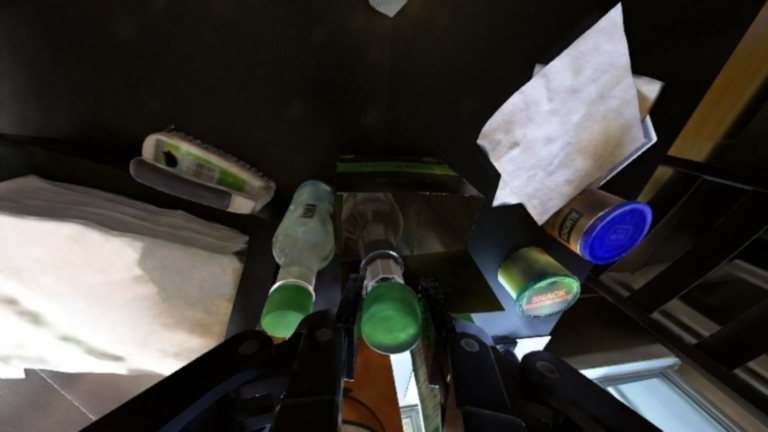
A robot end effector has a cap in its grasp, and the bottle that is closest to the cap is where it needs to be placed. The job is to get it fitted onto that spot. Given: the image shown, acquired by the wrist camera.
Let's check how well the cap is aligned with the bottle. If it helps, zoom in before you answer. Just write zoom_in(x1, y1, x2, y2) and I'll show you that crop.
zoom_in(290, 220, 440, 370)
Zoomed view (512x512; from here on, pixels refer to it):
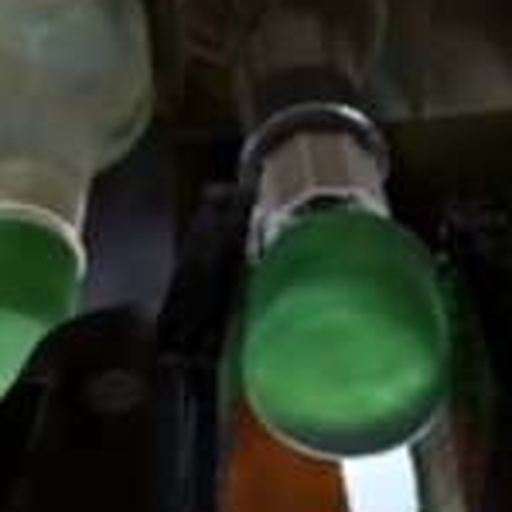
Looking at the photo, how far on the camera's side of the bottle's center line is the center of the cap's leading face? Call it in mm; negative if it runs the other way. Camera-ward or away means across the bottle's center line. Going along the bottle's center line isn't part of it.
4.7
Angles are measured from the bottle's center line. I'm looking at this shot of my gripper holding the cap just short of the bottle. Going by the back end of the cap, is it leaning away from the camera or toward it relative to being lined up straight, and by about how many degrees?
Toward the camera, 13°
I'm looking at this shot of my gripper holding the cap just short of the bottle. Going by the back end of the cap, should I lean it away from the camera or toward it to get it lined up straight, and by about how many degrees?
Away from the camera, 13°
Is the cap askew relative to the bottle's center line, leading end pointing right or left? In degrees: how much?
8 degrees right
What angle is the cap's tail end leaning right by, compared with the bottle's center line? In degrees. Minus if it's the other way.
-8
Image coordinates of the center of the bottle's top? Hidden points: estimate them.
(327, 234)
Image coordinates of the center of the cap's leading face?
(346, 288)
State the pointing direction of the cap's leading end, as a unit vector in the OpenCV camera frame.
[0.03, -0.30, 0.95]
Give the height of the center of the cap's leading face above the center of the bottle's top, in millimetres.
14.5
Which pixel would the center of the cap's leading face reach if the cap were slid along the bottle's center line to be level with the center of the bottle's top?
(330, 211)
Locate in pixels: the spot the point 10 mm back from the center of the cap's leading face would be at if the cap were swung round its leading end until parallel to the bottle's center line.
(361, 352)
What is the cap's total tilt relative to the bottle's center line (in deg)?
15
